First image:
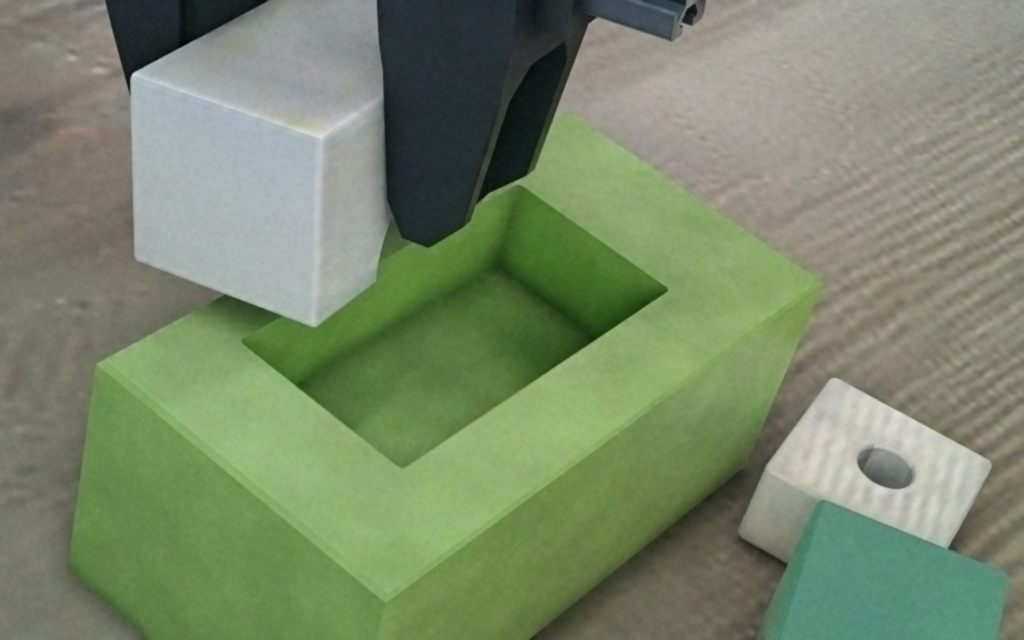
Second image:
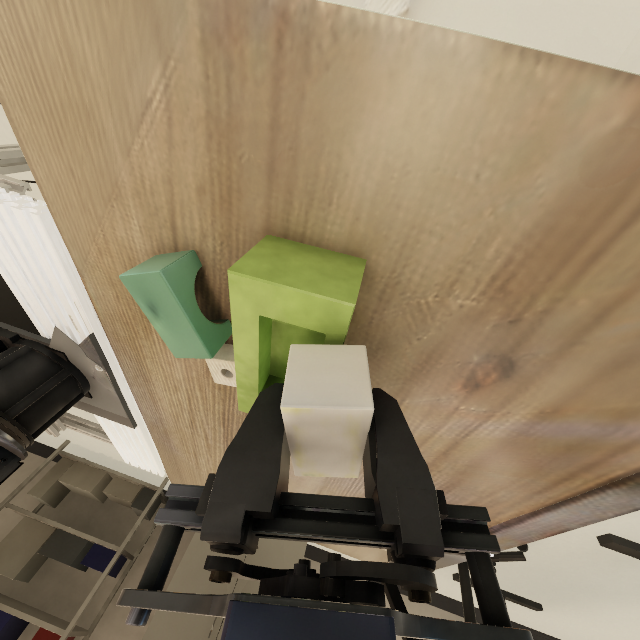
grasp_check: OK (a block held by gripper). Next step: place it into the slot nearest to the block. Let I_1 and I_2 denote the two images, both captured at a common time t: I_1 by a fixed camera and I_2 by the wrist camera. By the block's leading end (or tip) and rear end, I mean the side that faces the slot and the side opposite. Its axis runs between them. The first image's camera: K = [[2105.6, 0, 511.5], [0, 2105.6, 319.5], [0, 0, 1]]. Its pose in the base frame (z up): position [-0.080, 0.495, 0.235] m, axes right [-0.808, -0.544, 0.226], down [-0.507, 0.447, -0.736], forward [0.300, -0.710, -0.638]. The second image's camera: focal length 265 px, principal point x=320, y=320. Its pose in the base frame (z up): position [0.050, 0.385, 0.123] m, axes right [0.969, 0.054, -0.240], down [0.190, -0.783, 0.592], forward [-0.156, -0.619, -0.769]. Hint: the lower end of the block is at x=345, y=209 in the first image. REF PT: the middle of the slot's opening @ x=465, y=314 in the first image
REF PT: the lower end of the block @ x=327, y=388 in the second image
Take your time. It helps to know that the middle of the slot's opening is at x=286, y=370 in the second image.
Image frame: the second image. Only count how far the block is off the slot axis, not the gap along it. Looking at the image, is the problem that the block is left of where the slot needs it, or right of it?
It's right of it.
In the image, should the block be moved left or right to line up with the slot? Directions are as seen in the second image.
Left
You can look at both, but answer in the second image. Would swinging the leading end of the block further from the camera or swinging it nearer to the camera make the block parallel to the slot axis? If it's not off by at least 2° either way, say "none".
none
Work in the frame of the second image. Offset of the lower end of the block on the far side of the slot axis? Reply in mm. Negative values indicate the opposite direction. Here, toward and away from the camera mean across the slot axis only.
-5.9
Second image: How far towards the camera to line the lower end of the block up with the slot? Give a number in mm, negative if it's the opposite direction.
-5.9
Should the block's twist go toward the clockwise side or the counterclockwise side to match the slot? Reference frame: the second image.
clockwise
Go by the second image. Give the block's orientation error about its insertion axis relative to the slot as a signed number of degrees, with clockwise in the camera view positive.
-9.2°
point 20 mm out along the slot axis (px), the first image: x=495, y=208
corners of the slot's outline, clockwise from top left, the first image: x=238, y=340, x=518, y=183, x=670, y=289, x=401, y=469
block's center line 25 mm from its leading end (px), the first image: x=352, y=53
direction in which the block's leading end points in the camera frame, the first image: [-0.08, 0.85, 0.52]
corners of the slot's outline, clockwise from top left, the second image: x=258, y=314, x=326, y=334, x=308, y=412, x=258, y=396
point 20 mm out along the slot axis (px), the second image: x=272, y=402
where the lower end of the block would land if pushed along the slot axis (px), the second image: x=330, y=378
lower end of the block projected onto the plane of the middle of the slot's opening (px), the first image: x=338, y=241
